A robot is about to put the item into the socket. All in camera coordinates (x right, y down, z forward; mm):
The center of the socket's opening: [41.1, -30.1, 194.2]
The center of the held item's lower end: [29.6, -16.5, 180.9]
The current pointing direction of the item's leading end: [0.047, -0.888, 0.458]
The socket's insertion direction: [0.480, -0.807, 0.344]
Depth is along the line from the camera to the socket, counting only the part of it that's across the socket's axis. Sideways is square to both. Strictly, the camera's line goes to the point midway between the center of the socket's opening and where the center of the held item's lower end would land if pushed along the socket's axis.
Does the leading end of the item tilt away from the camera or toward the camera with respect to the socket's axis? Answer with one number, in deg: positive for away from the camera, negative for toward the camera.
7
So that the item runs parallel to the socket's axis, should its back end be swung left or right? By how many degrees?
Left, 25°
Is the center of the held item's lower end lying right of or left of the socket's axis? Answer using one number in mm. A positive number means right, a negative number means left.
-2.2
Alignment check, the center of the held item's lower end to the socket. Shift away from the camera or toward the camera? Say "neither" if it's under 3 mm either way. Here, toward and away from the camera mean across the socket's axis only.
Away
